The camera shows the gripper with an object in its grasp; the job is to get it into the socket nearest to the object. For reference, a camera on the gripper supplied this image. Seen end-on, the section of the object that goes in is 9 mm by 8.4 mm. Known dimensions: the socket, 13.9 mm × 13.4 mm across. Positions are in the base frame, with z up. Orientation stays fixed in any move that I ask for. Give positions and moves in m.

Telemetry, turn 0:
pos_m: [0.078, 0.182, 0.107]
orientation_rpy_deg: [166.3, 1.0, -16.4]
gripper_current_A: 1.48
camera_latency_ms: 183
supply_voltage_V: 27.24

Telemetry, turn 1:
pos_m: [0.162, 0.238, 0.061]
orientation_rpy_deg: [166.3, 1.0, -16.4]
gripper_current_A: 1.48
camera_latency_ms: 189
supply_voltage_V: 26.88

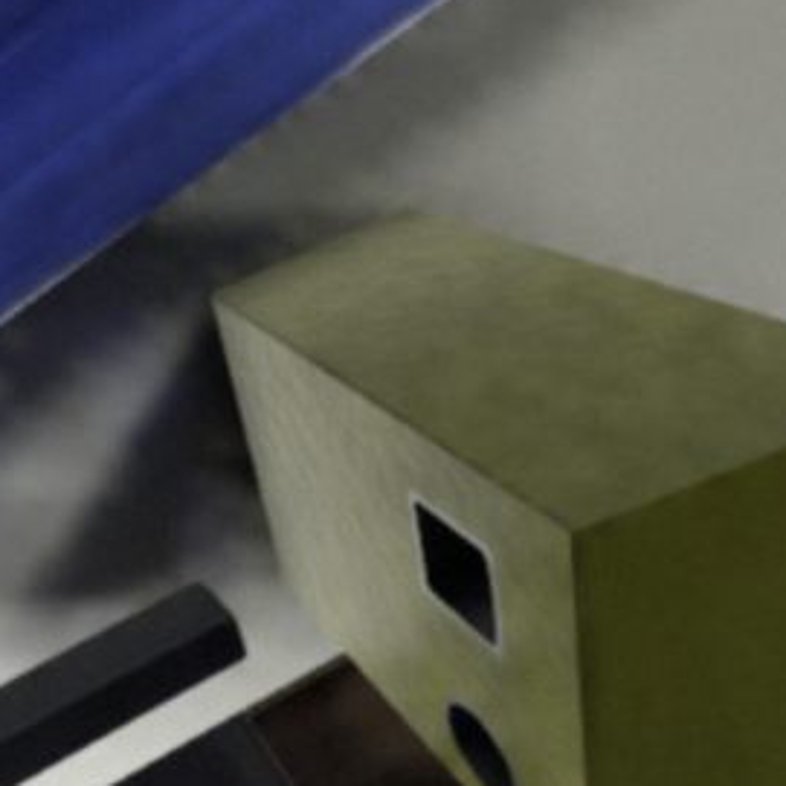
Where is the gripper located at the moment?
[0.162, 0.238, 0.061]
